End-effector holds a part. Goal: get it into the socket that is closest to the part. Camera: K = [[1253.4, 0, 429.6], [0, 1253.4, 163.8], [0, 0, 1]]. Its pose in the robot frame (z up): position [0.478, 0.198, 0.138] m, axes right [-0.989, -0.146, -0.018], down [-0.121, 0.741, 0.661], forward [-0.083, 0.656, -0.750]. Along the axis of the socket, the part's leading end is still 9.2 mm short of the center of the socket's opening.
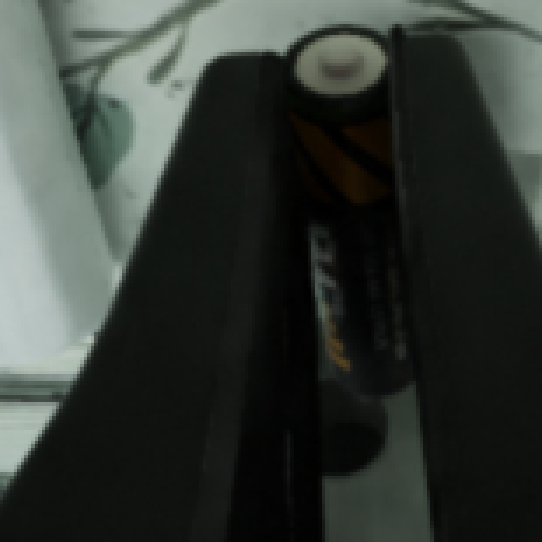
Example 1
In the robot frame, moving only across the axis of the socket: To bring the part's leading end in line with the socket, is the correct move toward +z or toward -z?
+z
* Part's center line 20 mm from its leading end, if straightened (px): (362, 269)
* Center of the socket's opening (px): (336, 426)

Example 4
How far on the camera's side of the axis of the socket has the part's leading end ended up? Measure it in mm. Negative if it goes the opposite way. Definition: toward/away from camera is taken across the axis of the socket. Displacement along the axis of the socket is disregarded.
-2

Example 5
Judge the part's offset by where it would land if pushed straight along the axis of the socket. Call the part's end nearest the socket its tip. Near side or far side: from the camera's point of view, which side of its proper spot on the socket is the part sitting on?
Far side

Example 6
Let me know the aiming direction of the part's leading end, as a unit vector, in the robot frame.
[-0.18, 0.98, -0.11]
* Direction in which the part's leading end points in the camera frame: [0.04, 0.67, 0.74]

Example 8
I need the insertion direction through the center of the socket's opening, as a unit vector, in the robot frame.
[-0.17, 0.95, -0.26]

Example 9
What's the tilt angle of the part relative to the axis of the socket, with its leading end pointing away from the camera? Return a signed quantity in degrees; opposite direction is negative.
-8

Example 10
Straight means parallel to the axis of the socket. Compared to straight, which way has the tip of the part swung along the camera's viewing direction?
Toward the camera

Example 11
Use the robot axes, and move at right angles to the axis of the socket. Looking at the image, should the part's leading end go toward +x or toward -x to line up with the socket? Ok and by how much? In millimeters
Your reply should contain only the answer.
+x, 5 mm
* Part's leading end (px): (377, 360)
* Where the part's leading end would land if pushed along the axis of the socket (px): (383, 394)

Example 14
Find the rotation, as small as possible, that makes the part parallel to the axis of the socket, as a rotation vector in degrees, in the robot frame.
[-8, -2, 0]

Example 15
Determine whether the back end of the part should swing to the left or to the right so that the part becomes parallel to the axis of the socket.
Left

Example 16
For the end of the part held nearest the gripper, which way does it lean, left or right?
right
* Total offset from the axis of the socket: 6 mm
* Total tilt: 9°
